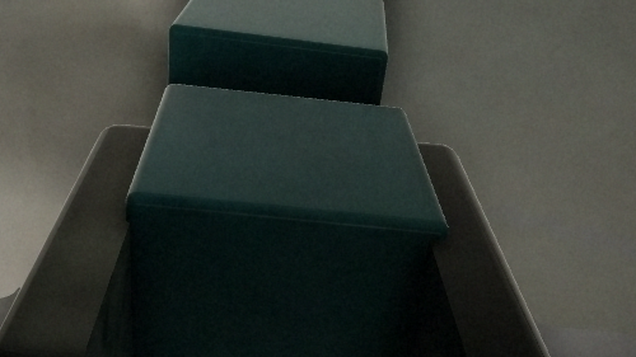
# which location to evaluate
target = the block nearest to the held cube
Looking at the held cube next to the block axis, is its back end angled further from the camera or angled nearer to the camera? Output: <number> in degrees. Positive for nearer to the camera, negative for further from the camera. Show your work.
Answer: If it were straight, the held cube would be seen about 29° from end-on
It's seen about 28° from end-on
Its back end leans 29 - 28 = 1° nearer to the camera, so its leading end points further from the camera
Final answer: 1

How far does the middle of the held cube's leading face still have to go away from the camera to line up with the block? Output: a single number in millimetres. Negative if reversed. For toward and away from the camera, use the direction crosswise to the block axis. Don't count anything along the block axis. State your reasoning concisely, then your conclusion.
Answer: Leading end at (274, 199), block at (268, 140)
Gap along the axis ≈ 9.8 mm
Pushed straight on, it lands at (282, 162)
Its miss has a component of 17.6 px further from the camera
Scale that way ≈ 7.34 px/mm
Offset = 17.6 / 7.34 = 2.4 mm
Final answer: -2.4

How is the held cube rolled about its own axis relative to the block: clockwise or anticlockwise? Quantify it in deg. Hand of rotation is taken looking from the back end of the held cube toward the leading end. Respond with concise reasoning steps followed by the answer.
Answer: Across its leading end, its midline runs from (162, 188) to (384, 210)
Matched to the block, that would run from (162, 190) to (385, 209)
So it's rolled about 1° clockwise
Final answer: 1° clockwise

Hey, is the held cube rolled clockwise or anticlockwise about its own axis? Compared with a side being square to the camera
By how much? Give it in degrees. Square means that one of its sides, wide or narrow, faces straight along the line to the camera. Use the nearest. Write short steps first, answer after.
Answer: Across its leading end, its midline runs from (162, 188) to (384, 210)
Square to the camera, that would run from (162, 198) to (386, 200)
So it's rolled about 6° clockwise
Final answer: 6° clockwise

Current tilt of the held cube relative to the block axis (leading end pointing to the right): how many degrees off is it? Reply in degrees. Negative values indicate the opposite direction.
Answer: -5

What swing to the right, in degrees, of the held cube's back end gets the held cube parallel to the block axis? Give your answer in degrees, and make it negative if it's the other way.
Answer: -5

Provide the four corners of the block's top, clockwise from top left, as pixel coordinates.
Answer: (166, 23), (391, 52), (357, 243), (162, 217)

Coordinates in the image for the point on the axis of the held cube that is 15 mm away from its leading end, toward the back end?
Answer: (273, 273)

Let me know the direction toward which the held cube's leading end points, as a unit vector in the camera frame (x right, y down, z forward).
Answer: [-0.02, -0.51, 0.86]

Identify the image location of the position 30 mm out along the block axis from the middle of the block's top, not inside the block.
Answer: (233, 278)
